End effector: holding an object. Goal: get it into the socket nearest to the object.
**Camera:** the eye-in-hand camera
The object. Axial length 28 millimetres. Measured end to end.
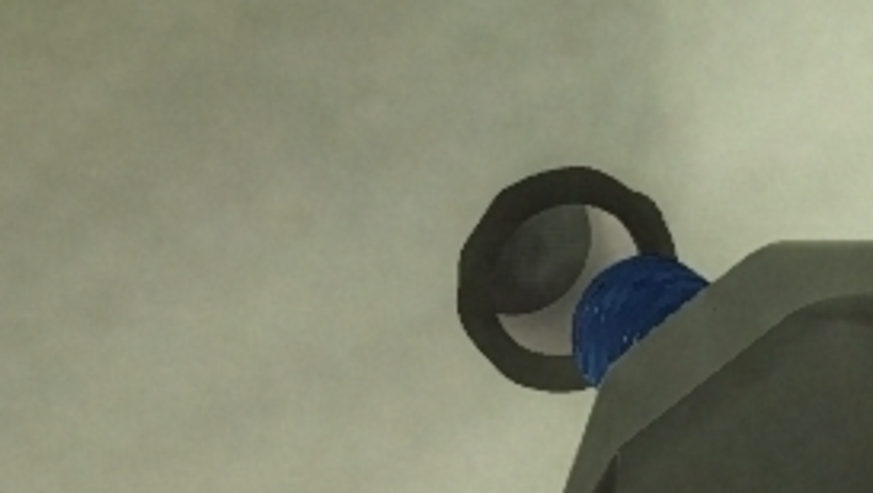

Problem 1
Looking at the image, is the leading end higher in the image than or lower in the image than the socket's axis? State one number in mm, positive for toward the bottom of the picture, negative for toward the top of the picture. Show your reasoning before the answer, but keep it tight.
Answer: Leading end at [640, 326], socket at [569, 282]
Gap along the axis ≈ 5.2 mm
Pushed straight in, it lands at [609, 302]
Its miss has a component of 24.5 px toward the bottom of the picture
Scale that way ≈ 17.47 px/mm
Offset = 24.5 / 17.47 = 1.4 mm
Answer: +1.4

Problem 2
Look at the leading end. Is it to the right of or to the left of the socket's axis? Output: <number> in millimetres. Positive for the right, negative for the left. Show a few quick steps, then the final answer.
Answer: Leading end at [640, 326], socket at [569, 282]
Gap along the axis ≈ 5.2 mm
Pushed straight in, it lands at [609, 302]
Its miss has a component of 39.7 px to the right
Scale that way ≈ 17.39 px/mm
Offset = 39.7 / 17.39 = 2.3 mm
Answer: +2.3
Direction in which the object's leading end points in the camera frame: [-0.39, -0.27, 0.88]
